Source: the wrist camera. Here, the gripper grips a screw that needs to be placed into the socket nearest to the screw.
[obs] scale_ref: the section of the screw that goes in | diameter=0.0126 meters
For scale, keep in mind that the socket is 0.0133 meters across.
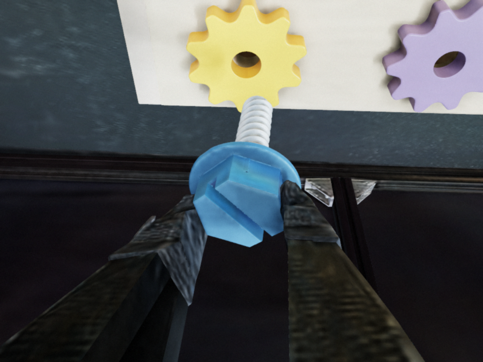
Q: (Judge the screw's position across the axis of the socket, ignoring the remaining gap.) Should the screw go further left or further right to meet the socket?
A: left
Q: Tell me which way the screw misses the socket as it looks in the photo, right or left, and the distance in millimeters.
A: Right, 4.1 millimeters
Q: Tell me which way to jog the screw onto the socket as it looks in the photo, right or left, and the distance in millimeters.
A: Left, 4.1 millimeters
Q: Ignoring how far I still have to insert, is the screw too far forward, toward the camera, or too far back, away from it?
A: It's too far back.
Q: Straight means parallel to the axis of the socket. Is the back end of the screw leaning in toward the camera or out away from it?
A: toward
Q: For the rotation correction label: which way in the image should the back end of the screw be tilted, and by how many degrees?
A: Right, 6°
